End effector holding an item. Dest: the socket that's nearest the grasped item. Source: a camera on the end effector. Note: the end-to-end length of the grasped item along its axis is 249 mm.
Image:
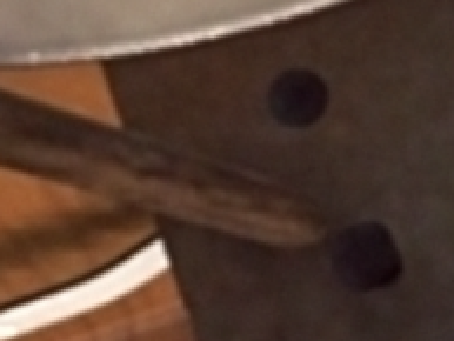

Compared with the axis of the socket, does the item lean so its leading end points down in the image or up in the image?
Up
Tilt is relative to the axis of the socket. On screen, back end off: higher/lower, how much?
Lower, 7°
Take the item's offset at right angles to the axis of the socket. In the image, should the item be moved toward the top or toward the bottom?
Bottom
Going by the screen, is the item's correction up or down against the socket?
The correction is down on the screen.
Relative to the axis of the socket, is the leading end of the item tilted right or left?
Right
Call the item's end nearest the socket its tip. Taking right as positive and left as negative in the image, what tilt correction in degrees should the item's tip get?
-2°
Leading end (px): (301, 220)
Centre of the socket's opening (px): (364, 256)
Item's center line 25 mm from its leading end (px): (203, 190)
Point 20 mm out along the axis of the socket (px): (295, 212)
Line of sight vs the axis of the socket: 23°
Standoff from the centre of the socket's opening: 7.7 mm
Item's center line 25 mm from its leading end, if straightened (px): (207, 159)
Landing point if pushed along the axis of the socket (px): (326, 237)
